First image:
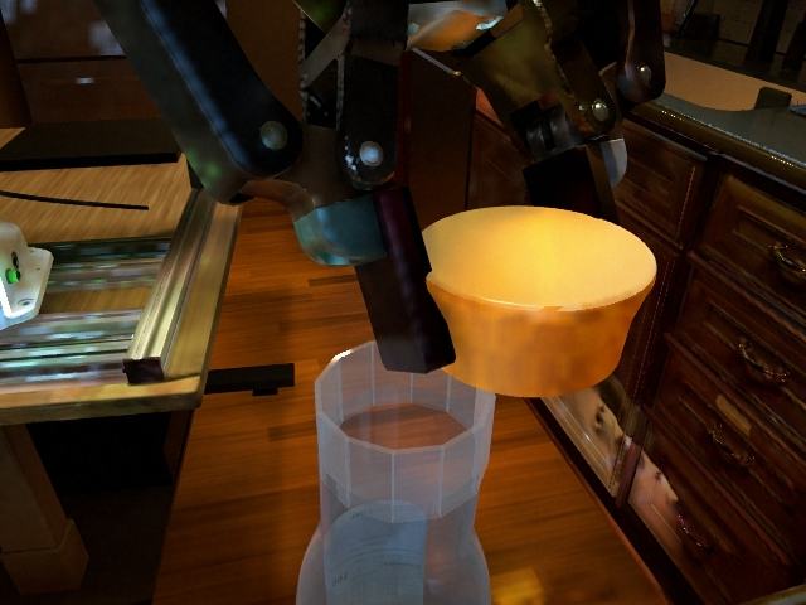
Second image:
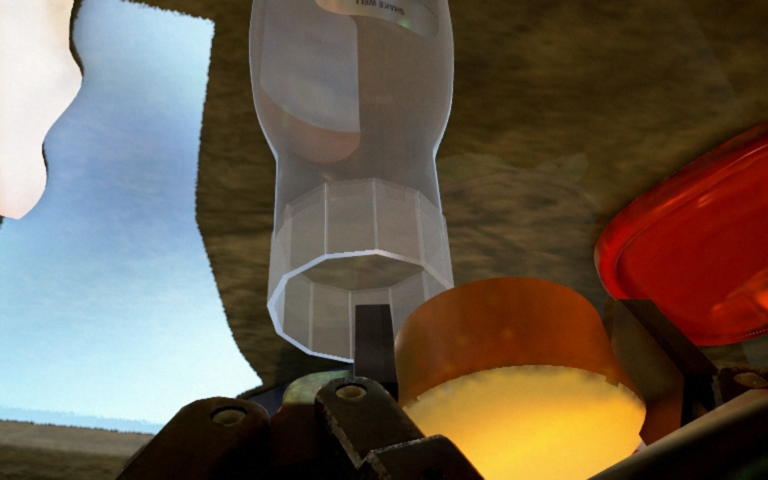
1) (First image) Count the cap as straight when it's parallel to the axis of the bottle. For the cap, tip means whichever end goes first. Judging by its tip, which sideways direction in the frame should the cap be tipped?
Left
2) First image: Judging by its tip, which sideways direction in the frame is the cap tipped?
Right
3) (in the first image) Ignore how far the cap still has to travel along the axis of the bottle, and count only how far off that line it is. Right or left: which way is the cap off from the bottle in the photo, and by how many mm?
Right, 25.9 mm
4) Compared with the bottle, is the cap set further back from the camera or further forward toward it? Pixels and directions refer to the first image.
Further back
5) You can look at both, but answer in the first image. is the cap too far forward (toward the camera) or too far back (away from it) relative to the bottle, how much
too far back, 14.1 mm
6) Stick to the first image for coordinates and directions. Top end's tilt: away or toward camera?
away
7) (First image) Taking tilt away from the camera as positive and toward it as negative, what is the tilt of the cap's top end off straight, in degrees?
+2°
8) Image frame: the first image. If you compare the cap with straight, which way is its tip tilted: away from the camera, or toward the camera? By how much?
Toward the camera, 2 degrees
